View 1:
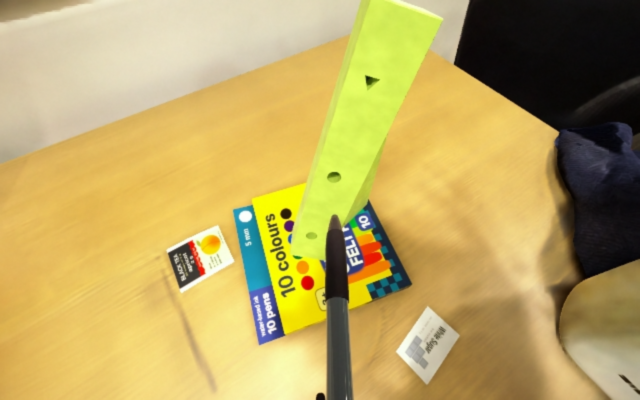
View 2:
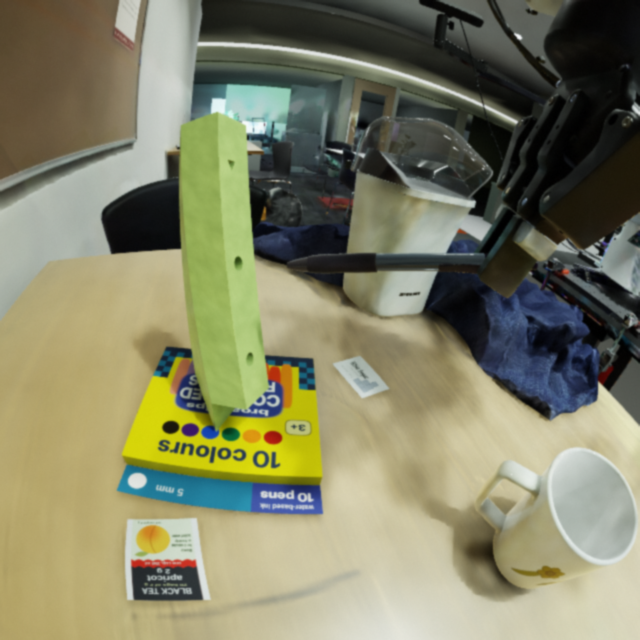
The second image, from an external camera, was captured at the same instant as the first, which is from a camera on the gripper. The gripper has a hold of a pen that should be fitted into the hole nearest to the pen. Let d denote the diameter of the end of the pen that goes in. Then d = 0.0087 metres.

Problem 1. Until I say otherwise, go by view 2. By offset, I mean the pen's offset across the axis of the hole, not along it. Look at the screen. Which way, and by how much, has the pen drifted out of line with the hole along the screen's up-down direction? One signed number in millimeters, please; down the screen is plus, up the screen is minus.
+3 mm

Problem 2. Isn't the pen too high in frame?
No

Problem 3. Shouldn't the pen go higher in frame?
Yes
